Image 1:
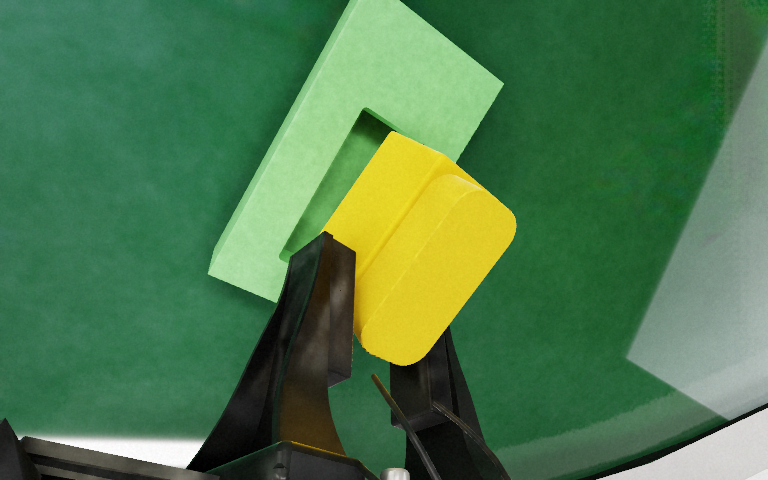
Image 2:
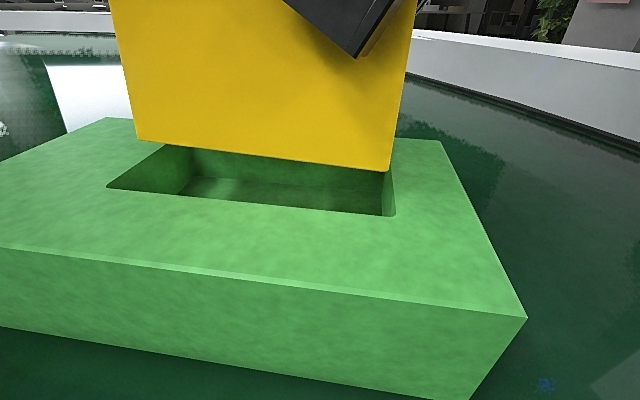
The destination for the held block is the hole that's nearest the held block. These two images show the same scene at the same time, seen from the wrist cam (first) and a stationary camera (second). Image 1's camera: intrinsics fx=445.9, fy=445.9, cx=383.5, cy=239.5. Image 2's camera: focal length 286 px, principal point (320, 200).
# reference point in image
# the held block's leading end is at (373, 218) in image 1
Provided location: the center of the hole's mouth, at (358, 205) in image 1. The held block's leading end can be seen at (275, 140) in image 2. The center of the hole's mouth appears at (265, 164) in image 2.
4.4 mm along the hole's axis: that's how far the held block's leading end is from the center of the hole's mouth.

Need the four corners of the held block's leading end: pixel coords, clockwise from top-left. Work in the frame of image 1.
(391, 129), (446, 173), (357, 296), (296, 266)

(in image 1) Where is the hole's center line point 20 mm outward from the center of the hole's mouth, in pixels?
(370, 218)

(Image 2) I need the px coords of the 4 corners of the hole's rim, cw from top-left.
(102, 187), (184, 131), (388, 147), (396, 217)

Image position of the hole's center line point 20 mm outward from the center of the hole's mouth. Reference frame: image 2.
(257, 88)

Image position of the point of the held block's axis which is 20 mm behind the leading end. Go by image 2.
(274, 62)

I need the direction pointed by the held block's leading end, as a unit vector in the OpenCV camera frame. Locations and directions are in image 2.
[-0.06, 0.90, 0.43]

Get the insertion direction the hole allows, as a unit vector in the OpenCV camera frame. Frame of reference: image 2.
[-0.02, 0.82, 0.57]

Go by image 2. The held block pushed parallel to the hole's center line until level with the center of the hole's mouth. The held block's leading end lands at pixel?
(276, 154)

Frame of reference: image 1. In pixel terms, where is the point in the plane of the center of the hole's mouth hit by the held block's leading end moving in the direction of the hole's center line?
(370, 215)

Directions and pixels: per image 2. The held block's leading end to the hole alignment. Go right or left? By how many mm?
3.2 mm left

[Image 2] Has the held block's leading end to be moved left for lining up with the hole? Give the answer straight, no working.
Yes

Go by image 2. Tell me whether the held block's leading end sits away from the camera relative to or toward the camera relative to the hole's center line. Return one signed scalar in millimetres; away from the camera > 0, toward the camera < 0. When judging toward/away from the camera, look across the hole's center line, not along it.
5.7

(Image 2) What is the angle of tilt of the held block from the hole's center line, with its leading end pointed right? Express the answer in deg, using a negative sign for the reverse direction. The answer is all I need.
-4

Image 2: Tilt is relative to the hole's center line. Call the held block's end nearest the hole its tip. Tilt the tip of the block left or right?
Right

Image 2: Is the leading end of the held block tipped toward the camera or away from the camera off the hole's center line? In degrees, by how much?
9° toward

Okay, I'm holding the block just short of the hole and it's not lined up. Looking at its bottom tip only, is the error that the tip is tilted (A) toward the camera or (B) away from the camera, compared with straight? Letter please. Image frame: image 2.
A

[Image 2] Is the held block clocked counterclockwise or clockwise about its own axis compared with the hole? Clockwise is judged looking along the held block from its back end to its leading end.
Clockwise

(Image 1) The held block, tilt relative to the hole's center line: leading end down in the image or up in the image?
Up

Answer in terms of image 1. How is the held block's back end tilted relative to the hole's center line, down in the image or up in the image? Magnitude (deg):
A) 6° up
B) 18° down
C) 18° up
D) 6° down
D
